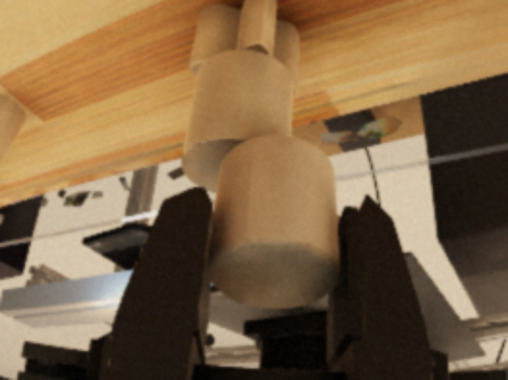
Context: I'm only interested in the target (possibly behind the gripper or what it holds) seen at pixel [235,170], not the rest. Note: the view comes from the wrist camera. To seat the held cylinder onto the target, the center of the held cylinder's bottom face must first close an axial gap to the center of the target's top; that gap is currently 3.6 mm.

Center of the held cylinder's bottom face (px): (277, 174)
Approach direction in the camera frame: [0.02, -0.82, 0.58]
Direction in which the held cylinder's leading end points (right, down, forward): [0.00, -0.70, 0.72]
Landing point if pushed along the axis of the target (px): (277, 162)
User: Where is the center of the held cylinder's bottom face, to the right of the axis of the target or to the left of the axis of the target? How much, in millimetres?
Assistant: 10.8 mm right
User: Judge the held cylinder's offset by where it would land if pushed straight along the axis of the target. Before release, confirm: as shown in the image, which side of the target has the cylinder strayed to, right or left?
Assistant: Right
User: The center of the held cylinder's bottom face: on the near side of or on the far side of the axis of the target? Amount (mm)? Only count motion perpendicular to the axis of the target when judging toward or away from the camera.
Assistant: 5.3 mm to the near side
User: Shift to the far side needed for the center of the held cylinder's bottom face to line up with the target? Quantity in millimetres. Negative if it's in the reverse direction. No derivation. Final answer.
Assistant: 5.3
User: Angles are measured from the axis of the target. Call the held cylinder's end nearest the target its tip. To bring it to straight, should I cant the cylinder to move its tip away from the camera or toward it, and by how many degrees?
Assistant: Tip toward the camera, 10.8°
